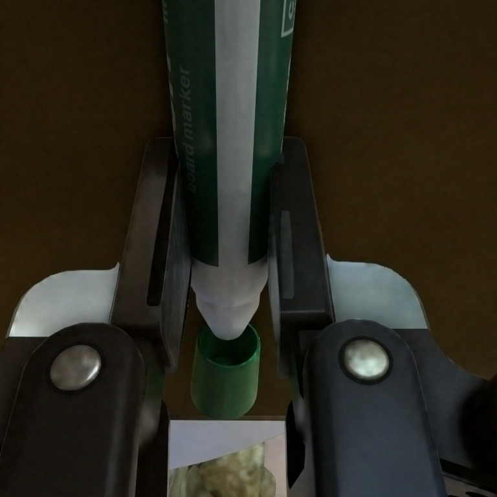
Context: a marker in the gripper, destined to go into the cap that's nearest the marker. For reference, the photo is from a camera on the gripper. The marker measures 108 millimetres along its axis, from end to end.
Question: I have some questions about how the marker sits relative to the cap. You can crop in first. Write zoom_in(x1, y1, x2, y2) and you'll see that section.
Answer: zoom_in(100, 170, 320, 390)
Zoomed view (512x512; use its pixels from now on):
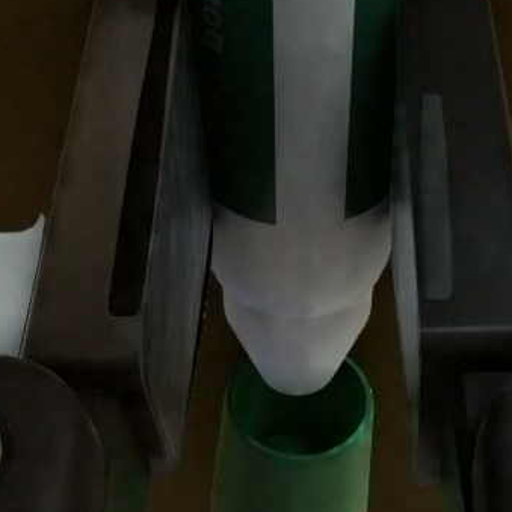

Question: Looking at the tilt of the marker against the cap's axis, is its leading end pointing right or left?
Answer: right

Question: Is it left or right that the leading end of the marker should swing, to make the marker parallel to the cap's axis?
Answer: left

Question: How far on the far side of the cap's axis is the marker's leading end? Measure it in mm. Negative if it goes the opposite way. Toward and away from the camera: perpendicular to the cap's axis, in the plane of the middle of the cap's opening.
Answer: 0

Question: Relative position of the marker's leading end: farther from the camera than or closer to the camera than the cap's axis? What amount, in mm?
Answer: 0 mm

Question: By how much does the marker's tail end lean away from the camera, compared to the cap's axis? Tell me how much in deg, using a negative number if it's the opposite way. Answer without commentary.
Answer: -0.2

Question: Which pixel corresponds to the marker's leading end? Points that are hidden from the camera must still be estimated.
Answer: (297, 363)

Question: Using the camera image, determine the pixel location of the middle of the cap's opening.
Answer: (299, 396)

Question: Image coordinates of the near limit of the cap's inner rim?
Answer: (294, 455)

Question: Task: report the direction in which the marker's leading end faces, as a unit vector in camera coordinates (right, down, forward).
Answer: [-0.04, 0.76, 0.65]

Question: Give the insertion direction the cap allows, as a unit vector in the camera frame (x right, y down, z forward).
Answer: [-0.09, 0.75, 0.65]

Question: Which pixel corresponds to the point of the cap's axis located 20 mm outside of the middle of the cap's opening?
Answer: (313, 269)

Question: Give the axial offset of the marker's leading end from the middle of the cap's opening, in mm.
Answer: 5

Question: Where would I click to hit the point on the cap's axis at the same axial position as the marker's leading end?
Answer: (303, 365)

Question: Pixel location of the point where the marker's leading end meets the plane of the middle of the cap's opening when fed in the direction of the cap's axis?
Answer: (294, 395)
